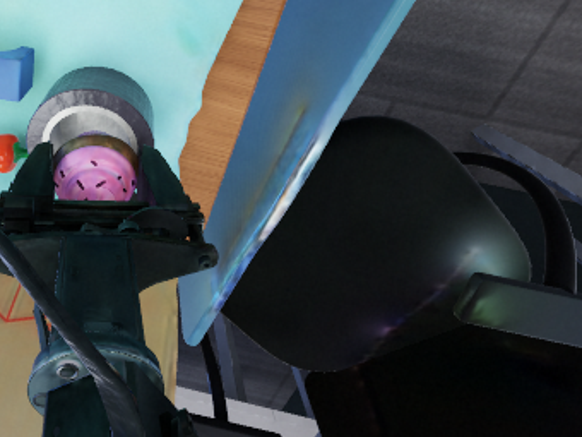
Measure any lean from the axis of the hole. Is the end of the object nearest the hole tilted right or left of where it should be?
left
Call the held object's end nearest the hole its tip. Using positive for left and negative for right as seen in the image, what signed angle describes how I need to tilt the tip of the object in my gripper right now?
-9°
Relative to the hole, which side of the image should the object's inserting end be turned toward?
Right
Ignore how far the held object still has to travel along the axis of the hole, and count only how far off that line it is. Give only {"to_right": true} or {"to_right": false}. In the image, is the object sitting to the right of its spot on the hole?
{"to_right": true}
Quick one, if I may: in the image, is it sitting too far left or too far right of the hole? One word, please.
right
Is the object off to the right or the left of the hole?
It's off to the right.
